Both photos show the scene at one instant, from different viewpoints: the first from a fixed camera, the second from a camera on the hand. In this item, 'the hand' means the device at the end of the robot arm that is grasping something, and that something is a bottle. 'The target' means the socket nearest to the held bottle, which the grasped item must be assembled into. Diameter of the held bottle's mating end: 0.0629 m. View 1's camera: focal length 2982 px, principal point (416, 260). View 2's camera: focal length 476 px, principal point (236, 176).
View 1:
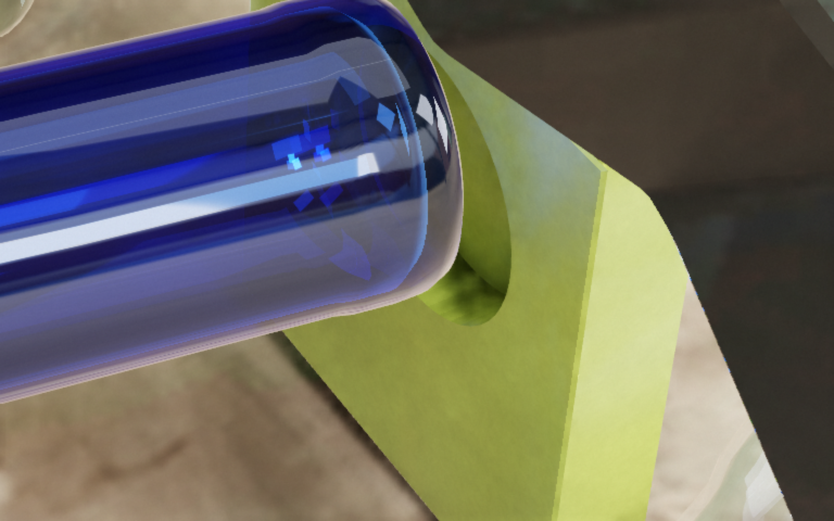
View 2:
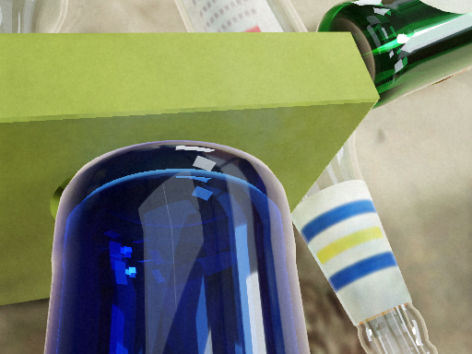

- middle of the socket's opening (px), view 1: (421, 176)
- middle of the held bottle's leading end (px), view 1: (409, 133)
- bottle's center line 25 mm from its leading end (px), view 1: (293, 163)
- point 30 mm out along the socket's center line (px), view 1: (295, 226)
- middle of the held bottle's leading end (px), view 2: (175, 190)
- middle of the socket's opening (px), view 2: (159, 199)
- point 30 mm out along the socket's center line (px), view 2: (175, 290)
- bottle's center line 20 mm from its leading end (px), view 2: (177, 256)
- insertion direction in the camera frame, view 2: [-0.23, -0.87, 0.44]
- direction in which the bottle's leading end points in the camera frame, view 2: [-0.09, -0.87, 0.48]
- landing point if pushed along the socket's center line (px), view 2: (172, 173)
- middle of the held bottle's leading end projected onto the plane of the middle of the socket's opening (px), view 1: (432, 125)
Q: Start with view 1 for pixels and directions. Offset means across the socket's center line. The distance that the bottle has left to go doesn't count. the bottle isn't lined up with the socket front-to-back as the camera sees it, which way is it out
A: forward, toward the camera
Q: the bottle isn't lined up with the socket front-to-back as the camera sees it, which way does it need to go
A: back, away from the camera
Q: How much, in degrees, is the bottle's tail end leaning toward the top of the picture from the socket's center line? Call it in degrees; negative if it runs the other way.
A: 6.6
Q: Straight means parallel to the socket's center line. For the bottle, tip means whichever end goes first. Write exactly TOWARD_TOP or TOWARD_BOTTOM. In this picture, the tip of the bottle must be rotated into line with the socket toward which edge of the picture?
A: TOWARD_TOP
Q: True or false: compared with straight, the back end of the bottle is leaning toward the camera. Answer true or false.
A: false
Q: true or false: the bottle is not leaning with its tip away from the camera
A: true
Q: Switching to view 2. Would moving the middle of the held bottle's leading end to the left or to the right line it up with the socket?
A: left
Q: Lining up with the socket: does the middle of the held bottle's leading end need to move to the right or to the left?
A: left
